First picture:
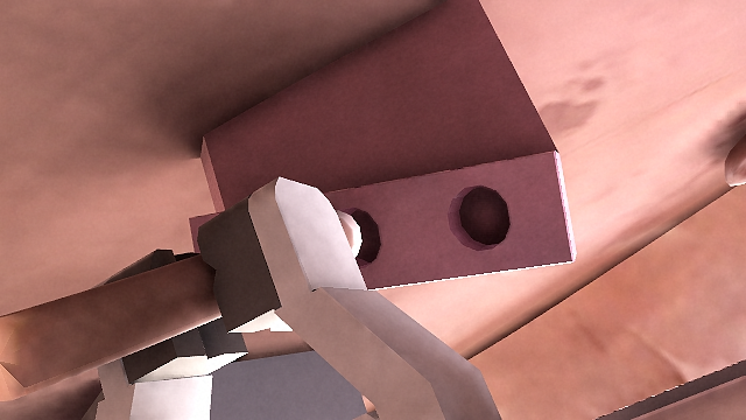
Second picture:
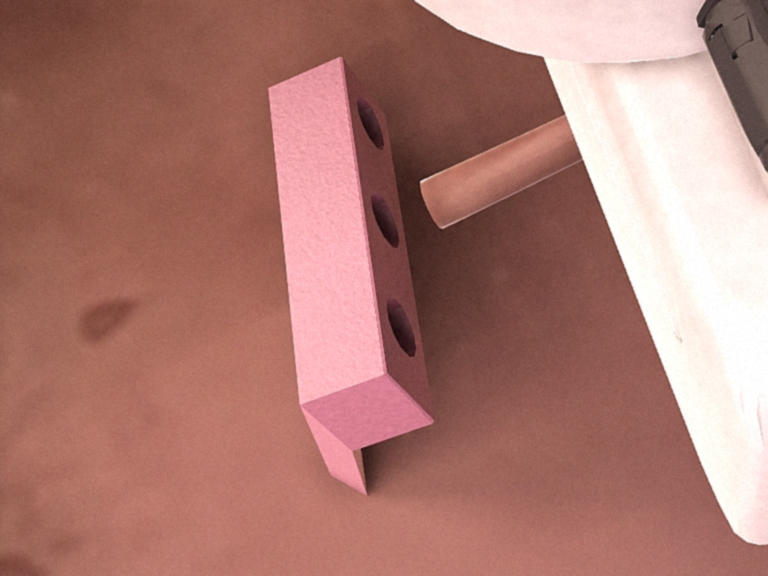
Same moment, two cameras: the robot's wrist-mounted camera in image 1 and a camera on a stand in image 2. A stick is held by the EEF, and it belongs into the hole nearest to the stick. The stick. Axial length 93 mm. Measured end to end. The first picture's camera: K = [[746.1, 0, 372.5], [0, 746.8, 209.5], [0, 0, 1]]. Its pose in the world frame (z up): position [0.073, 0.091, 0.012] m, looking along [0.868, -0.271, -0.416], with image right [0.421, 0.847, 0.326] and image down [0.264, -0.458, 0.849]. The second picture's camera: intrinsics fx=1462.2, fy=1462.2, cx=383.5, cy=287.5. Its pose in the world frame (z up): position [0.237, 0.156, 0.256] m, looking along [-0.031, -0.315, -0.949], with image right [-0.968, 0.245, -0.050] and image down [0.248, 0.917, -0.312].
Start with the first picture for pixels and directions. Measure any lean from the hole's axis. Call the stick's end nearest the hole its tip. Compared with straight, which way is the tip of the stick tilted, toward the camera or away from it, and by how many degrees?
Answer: Toward the camera, 3°
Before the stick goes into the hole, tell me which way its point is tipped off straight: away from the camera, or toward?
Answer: Toward
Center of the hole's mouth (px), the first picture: (352, 238)
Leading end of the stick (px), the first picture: (336, 238)
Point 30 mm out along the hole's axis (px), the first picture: (304, 250)
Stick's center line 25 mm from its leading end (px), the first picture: (284, 249)
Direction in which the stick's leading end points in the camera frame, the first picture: [0.34, -0.04, 0.94]
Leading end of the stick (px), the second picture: (431, 204)
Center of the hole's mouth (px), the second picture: (385, 219)
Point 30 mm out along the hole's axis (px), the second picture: (506, 172)
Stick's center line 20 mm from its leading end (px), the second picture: (512, 169)
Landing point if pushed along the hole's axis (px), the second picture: (387, 222)
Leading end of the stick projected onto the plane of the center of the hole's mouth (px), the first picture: (352, 234)
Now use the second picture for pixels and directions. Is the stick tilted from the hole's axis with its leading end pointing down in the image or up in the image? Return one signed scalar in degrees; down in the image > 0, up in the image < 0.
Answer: 2
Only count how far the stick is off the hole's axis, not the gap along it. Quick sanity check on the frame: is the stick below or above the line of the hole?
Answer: Below
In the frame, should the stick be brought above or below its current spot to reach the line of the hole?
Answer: Above
